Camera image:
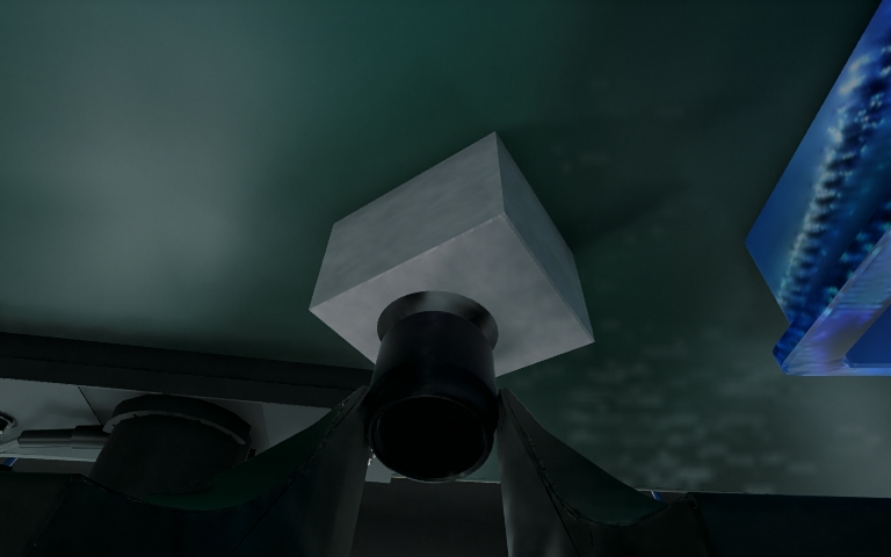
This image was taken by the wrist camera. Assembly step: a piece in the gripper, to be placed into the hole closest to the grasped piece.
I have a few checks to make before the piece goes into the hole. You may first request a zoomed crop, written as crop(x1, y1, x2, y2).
crop(310, 277, 590, 557)
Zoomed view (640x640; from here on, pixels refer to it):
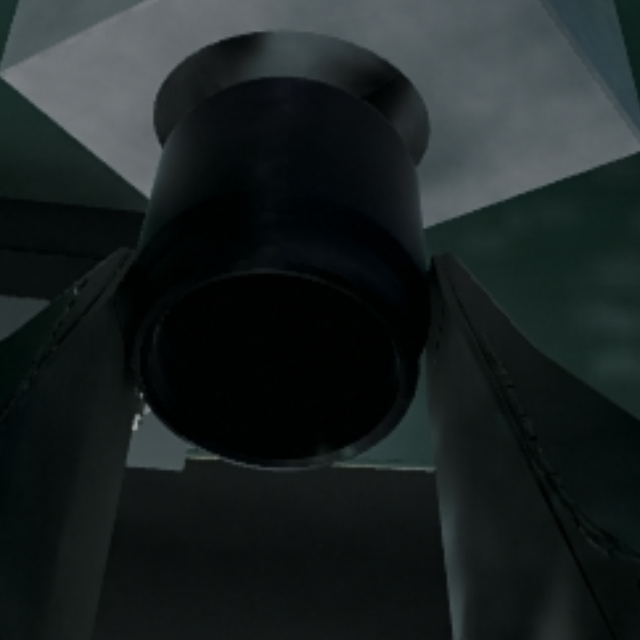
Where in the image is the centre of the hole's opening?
[291, 129]
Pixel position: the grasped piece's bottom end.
[288, 184]
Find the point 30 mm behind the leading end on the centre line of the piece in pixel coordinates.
[279, 337]
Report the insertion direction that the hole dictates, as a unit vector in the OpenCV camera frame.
[0.02, -0.69, 0.72]
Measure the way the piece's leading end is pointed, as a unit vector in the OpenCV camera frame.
[0.02, -0.47, 0.88]
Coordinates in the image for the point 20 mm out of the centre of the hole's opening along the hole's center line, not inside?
[287, 247]
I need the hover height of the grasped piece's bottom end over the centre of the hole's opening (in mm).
5.4 mm
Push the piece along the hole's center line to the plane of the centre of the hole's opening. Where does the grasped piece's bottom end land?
[289, 155]
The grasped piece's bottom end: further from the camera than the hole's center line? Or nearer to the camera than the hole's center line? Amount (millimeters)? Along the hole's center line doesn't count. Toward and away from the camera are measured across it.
Further, 5.8 mm
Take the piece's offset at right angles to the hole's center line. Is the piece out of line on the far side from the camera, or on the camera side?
On the far side from the camera, 5.8 mm.
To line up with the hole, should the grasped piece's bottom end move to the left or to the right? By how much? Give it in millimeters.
Right, 0.1 mm
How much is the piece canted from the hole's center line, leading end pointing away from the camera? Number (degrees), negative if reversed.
15.4
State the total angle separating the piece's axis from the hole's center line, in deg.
15.4°
